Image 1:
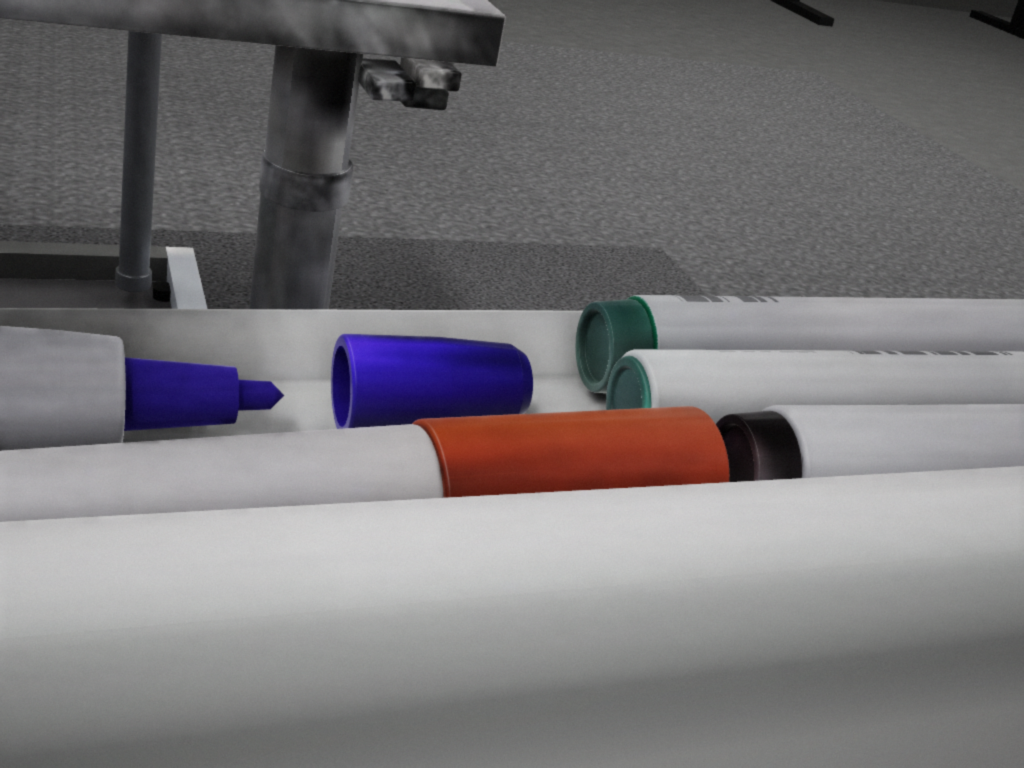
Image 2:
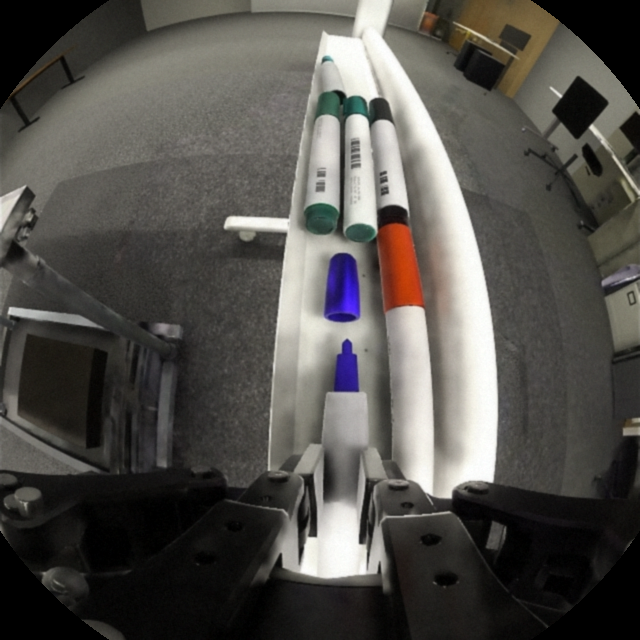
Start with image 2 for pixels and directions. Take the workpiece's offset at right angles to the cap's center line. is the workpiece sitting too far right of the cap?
yes

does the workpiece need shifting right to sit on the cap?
no

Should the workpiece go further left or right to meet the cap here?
left

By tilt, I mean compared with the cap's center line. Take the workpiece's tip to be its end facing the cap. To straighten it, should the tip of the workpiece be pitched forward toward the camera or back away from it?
The tip should be pitched forward toward the camera.

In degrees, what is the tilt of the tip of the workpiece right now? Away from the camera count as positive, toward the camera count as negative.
+2°
